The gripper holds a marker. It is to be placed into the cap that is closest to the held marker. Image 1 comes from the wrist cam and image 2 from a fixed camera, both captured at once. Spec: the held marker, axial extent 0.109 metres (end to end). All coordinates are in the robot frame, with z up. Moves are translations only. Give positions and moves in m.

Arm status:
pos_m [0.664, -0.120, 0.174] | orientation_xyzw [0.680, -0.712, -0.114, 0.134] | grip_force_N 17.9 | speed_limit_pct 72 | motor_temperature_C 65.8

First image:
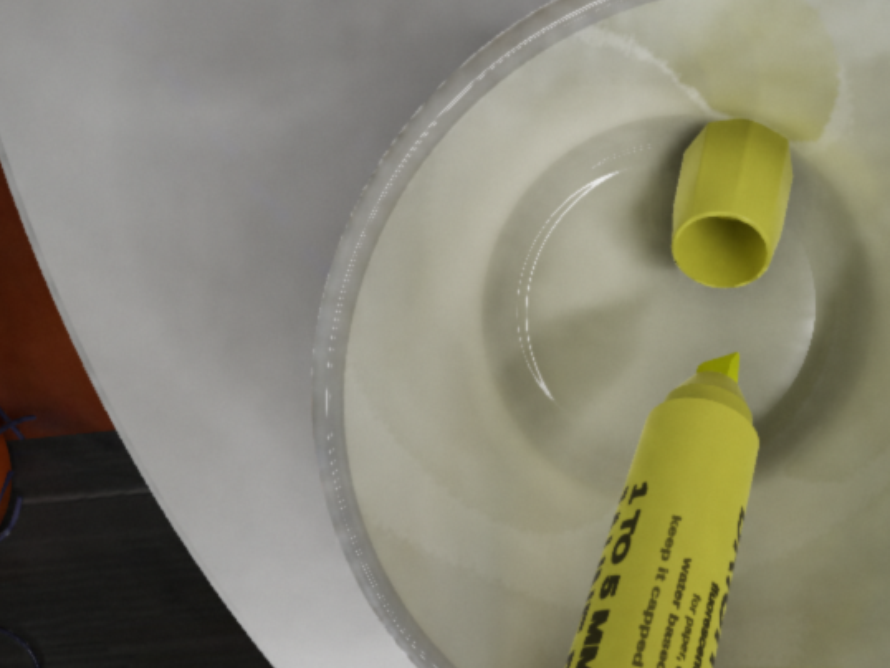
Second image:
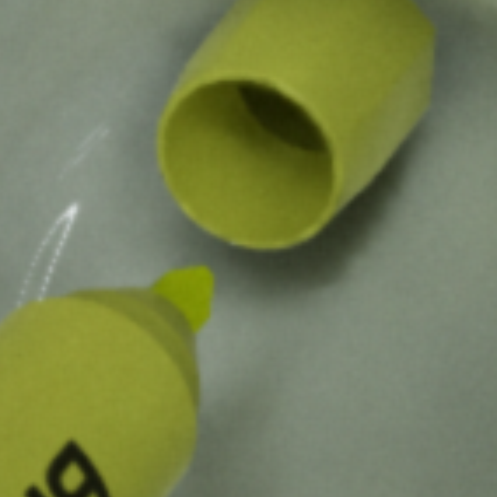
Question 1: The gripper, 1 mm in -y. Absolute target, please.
[0.664, -0.121, 0.174]

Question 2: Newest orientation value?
[0.680, -0.712, -0.114, 0.134]
